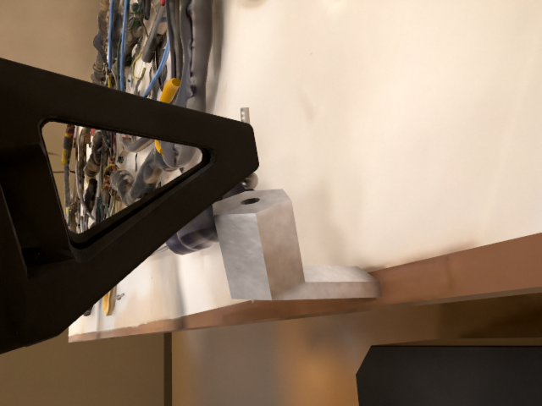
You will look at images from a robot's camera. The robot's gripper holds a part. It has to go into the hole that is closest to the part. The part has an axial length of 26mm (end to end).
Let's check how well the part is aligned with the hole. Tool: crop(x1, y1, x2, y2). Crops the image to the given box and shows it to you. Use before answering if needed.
crop(160, 80, 310, 230)
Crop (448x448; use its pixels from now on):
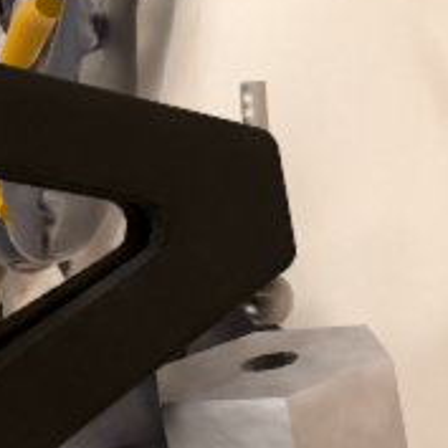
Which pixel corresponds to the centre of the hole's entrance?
(269, 361)
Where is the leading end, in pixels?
(269, 323)
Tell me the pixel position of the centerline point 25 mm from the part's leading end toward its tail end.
(255, 90)
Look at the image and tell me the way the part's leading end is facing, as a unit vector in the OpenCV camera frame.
[0.05, 0.99, 0.13]
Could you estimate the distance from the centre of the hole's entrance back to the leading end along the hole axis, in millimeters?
4 mm
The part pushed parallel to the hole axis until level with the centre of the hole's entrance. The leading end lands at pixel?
(276, 360)
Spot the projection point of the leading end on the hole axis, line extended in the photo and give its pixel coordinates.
(262, 324)
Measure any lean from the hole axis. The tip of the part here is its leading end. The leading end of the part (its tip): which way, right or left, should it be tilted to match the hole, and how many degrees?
Right, 7°
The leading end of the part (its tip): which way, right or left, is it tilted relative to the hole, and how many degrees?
Left, 7°
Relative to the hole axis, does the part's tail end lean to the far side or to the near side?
Far side
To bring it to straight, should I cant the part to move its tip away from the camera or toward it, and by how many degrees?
Tip away from the camera, 9°
